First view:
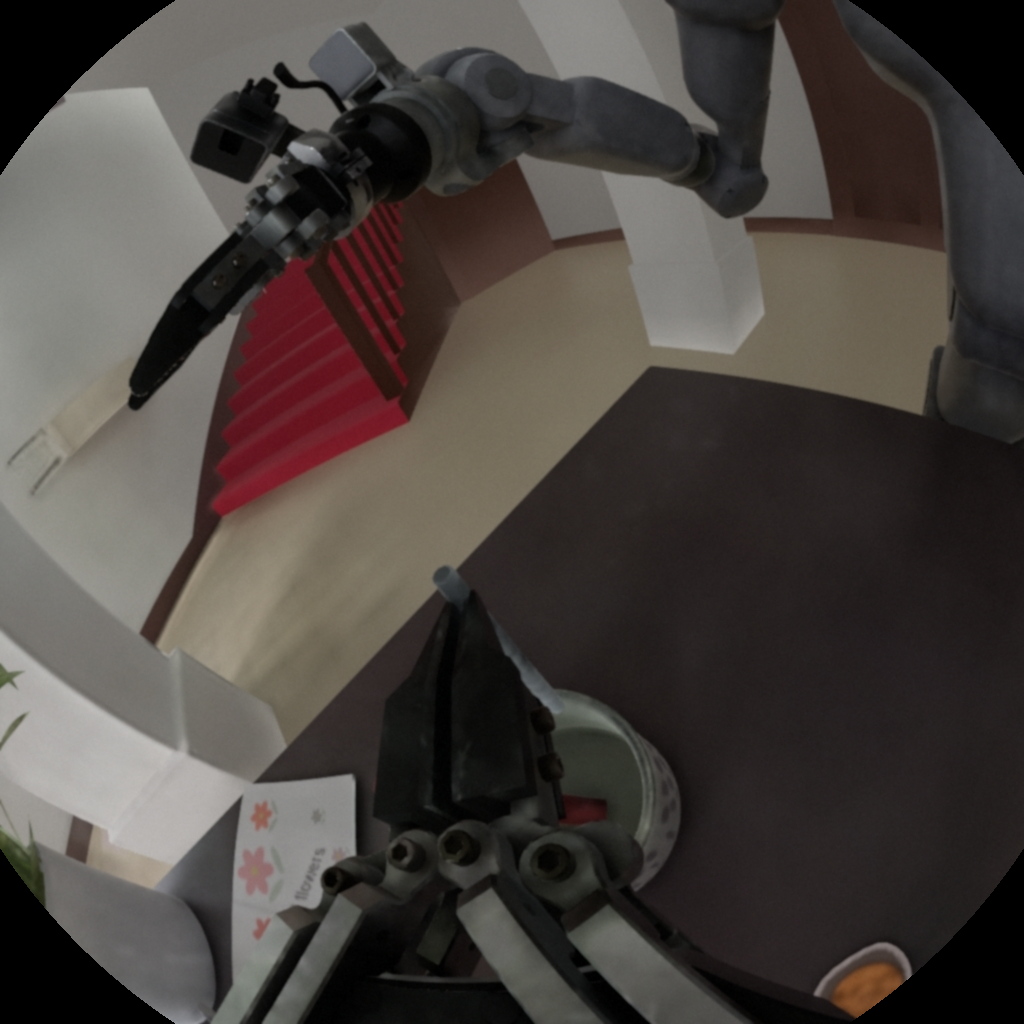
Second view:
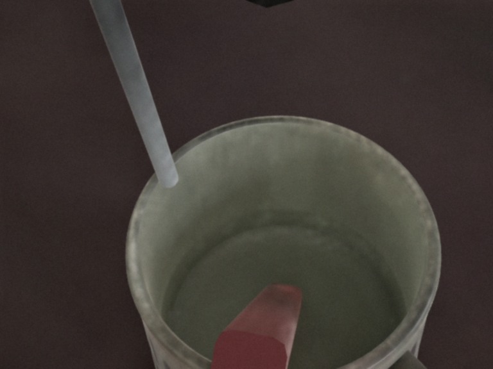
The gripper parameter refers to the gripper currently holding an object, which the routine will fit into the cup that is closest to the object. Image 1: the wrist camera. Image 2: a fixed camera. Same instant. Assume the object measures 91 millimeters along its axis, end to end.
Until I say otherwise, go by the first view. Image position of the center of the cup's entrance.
x=527, y=798
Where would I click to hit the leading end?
x=558, y=707
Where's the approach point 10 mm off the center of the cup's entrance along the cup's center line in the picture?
x=518, y=795
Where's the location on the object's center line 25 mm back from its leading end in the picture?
x=536, y=683
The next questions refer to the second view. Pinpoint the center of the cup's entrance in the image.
x=280, y=230
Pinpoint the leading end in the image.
x=169, y=180
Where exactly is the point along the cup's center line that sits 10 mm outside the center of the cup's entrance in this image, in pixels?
x=280, y=213
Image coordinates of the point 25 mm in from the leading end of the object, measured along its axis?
x=151, y=131
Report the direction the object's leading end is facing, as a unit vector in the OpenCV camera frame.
[0.09, 0.56, 0.82]
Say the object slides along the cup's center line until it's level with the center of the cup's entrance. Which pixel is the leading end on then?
x=171, y=188
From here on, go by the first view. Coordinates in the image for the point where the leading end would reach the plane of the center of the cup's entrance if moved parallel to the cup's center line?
x=561, y=710
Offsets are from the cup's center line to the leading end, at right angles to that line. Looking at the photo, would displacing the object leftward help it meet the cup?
Yes
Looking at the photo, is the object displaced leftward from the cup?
No
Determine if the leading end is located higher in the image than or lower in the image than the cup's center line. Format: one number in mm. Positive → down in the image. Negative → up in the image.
-36.4
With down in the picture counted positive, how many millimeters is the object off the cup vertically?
-36.4 mm
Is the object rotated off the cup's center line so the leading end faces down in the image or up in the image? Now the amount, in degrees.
2° down
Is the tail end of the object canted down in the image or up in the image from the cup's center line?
Up
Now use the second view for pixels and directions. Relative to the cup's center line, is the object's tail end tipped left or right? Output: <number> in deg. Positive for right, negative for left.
-2
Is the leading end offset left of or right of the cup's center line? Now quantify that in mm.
32.1 mm left
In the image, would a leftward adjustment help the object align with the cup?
No
